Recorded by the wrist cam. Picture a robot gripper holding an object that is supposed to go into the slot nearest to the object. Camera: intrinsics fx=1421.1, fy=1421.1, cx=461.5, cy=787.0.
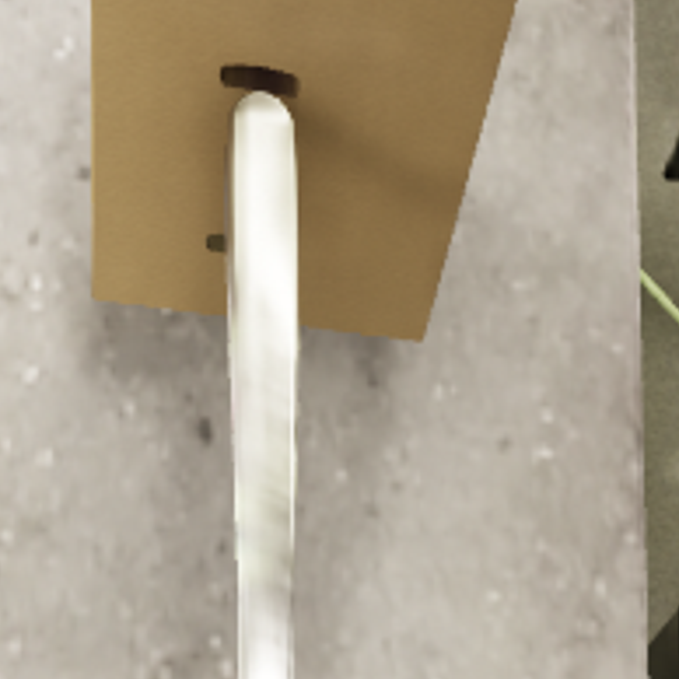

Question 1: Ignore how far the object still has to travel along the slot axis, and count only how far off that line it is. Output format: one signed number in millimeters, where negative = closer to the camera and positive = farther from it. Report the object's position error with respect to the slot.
1.5

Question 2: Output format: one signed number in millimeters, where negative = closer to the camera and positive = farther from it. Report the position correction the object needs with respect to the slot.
-1.5

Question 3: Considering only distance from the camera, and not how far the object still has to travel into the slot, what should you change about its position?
Move it closer to the camera
